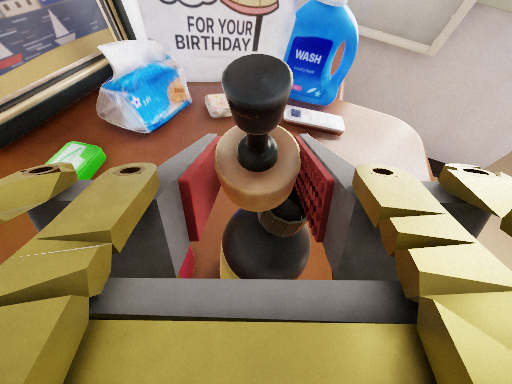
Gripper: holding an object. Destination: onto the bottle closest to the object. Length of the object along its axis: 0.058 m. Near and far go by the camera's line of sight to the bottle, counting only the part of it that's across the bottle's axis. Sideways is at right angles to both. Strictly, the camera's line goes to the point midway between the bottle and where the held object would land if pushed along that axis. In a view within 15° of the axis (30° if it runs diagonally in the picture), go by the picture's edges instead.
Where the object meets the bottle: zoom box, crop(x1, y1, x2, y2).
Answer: crop(130, 40, 370, 280)
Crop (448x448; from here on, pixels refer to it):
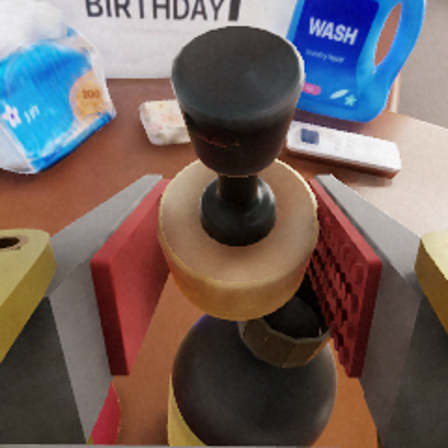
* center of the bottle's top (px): [296, 297]
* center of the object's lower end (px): [238, 258]
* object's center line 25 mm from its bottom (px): [237, 204]
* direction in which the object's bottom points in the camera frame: [0.01, 0.40, 0.92]
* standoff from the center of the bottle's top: 15.1 mm
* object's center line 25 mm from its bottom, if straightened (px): [255, 189]
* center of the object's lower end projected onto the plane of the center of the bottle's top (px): [230, 288]
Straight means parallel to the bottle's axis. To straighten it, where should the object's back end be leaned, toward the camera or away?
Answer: It should be leaned away from the camera.
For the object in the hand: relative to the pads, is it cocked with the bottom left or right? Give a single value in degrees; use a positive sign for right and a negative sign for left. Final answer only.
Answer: 0
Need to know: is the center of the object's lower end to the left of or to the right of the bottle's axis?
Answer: left
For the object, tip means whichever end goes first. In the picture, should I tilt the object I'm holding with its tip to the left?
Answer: Yes
